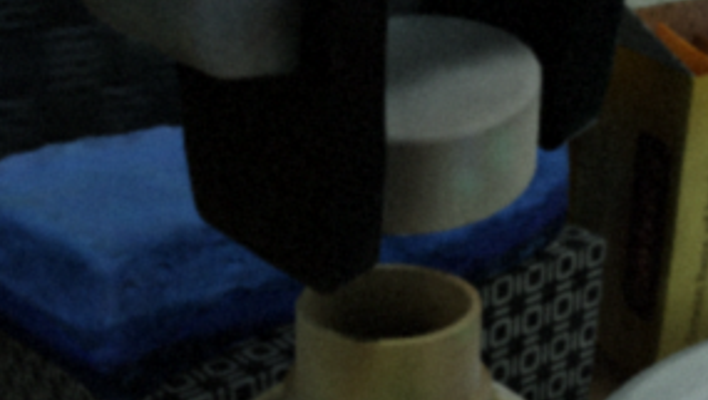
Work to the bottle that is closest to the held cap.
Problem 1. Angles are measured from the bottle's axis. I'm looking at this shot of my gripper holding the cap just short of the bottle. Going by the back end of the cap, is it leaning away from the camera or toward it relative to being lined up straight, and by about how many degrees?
Toward the camera, 13°
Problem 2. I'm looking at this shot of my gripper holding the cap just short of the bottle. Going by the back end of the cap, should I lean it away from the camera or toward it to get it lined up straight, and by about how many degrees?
Away from the camera, 13°
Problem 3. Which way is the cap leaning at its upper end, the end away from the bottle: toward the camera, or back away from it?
Toward the camera
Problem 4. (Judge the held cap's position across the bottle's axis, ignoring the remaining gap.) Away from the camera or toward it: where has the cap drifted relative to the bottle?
Away from it
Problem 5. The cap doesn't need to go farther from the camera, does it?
No, it doesn't.
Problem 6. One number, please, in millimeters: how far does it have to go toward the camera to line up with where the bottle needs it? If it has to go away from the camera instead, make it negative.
+1.1 mm
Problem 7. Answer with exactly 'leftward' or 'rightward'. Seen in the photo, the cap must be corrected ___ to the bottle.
leftward
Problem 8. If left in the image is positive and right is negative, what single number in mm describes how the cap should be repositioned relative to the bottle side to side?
+1.9 mm
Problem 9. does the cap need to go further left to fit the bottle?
yes
